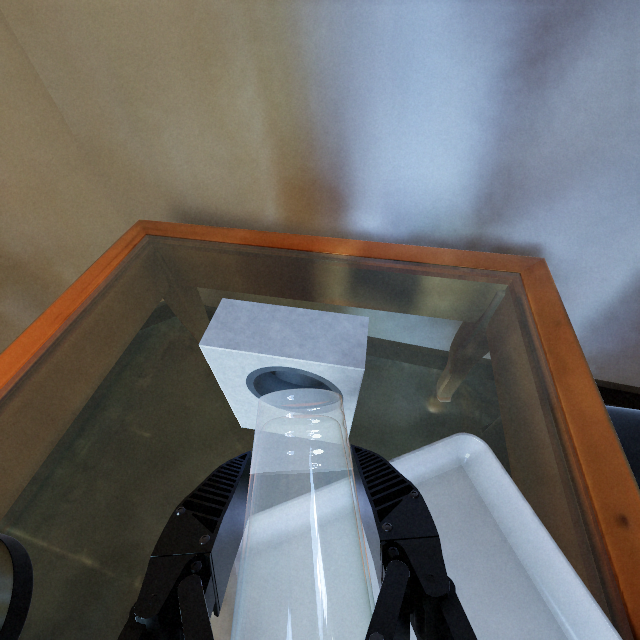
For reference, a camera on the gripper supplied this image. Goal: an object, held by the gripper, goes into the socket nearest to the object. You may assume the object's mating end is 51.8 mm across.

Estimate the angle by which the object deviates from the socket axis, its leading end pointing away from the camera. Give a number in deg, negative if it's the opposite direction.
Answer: -10.1
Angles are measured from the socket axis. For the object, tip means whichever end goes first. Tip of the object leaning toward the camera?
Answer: Yes
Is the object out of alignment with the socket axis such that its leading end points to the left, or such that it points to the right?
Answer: left
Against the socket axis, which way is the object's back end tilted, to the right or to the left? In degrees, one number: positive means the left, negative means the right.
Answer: -13.8
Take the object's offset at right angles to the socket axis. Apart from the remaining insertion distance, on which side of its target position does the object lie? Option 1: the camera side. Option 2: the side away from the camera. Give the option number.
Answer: 1
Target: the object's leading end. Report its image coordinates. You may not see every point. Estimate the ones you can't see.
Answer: (300, 398)
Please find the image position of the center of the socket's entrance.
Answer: (294, 392)
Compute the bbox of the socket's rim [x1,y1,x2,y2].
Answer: [253, 370, 335, 411]
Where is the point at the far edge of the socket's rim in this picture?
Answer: (290, 408)
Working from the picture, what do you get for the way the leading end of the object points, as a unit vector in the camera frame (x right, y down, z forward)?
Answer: [-0.05, -0.88, 0.46]
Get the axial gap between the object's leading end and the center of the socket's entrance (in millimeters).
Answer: 8.7 mm
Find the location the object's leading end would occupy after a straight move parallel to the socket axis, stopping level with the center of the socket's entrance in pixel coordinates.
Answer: (303, 385)
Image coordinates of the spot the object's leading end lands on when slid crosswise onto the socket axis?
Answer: (291, 405)
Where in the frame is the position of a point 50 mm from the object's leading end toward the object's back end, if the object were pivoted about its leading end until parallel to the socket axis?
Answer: (280, 491)
